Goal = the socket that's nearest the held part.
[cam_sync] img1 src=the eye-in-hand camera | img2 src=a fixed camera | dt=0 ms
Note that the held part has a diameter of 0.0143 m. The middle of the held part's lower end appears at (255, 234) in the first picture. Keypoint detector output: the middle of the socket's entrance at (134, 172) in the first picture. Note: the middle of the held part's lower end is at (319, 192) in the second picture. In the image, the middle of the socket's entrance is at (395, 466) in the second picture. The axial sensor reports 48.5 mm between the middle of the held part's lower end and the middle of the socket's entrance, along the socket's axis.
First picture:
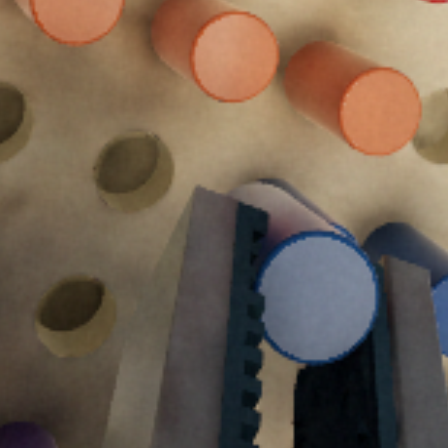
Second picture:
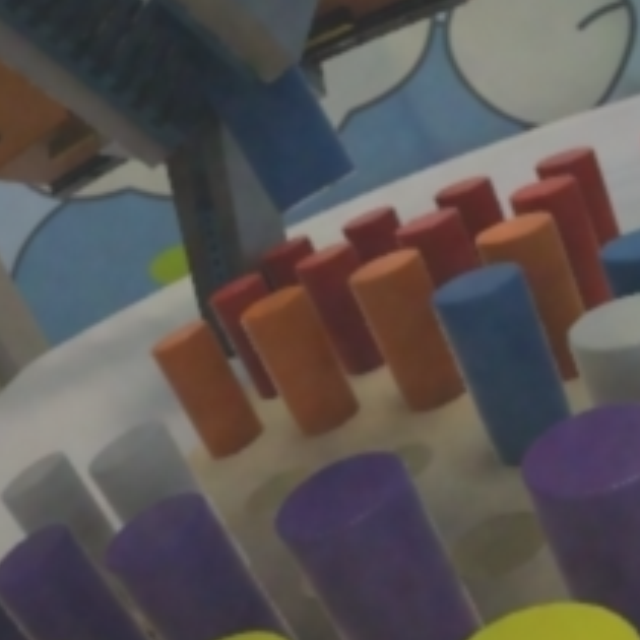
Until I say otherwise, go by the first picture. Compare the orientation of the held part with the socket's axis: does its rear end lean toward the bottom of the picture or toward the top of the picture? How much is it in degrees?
Up, 7 deg
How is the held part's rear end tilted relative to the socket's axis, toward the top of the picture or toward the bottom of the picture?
Up
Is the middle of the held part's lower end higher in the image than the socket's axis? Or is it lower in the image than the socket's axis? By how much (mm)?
Higher, 2.8 mm
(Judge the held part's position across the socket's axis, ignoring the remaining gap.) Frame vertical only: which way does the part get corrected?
Toward the bottom
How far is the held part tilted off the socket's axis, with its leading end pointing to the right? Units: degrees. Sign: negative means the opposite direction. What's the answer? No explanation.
7
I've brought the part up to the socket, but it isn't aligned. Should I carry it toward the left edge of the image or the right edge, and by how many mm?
The left edge, 7.4 mm
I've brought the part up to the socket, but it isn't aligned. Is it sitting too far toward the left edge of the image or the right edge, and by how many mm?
The right edge, 7.4 mm
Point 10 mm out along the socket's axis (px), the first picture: (146, 187)
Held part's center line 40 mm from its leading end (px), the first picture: (316, 297)
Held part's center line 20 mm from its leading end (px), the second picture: (256, 87)
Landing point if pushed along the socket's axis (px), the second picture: (433, 444)
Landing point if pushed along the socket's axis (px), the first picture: (175, 153)
